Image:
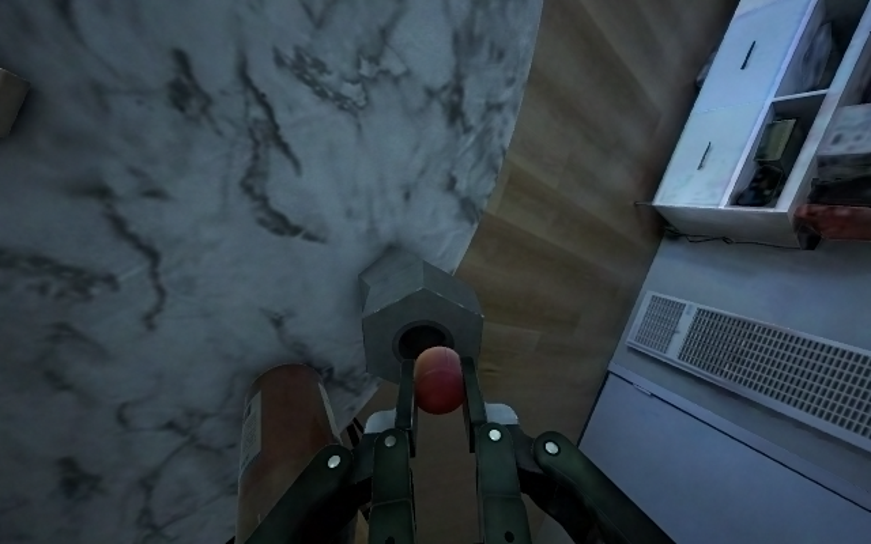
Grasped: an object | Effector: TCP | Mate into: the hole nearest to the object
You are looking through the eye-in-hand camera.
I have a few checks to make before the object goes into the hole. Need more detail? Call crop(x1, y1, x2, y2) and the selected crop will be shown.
crop(360, 270, 500, 410)
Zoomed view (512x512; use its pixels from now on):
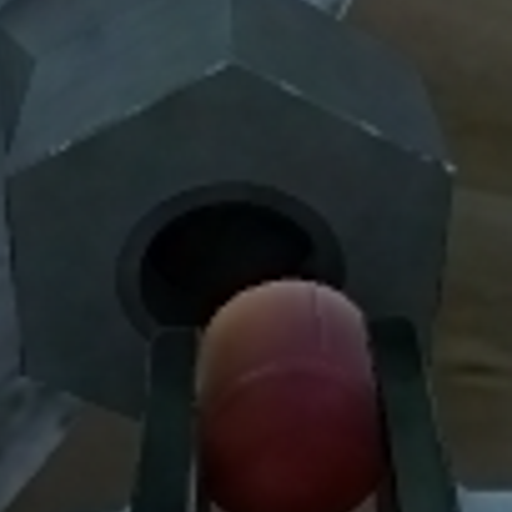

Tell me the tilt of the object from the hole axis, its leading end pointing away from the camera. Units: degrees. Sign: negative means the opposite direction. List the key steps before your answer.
If it were straight, the object would be seen about 43° from end-on
It's seen about 35° from end-on
Its rear end leans 43 - 35 = 8° towards the camera, so its leading end points away from the camera
So: 8

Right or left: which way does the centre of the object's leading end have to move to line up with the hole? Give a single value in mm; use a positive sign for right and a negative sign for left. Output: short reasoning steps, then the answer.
Leading end at [286, 359], hole at [230, 278]
Gap along the axis ≈ 18.7 mm
Pushed straight in, it lands at [278, 272]
Its miss has a component of 47.8 px right
Scale that way ≈ 6.46 px/mm
Offset = 47.8 / 6.46 = 7.4 mm
So: -7.4

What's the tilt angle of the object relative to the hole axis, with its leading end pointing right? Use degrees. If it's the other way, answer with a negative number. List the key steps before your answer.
Leading end at [286, 359]
10 mm back along its center line: [291, 405]
If it were straight, that would be at [292, 414]
The difference has a component of 0.3 px left
At about 7.65 px/mm, that's 0.3 / 7.65 = 0.0 mm
Its rear end leans asin(0.0 / 10) = 0° that way
So: 0
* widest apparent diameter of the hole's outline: 184 px
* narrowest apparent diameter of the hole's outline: 147 px
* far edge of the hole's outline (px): [236, 349]
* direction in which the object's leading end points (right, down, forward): [-0.05, -0.28, 0.96]
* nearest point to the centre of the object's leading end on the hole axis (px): [233, 366]
